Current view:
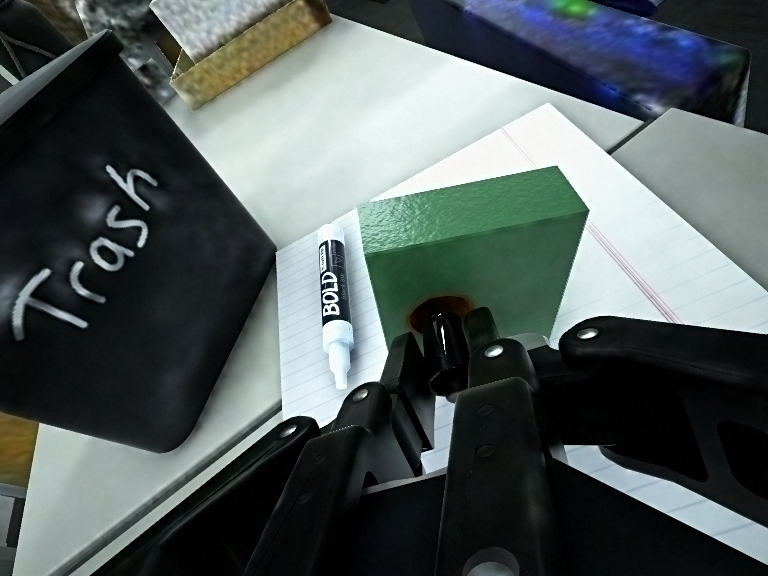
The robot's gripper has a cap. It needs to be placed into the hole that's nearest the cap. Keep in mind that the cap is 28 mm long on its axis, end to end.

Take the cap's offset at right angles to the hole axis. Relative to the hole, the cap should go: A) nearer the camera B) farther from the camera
A

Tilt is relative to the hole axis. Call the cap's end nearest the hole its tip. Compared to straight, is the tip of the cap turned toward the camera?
No

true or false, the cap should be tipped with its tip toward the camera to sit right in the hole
true
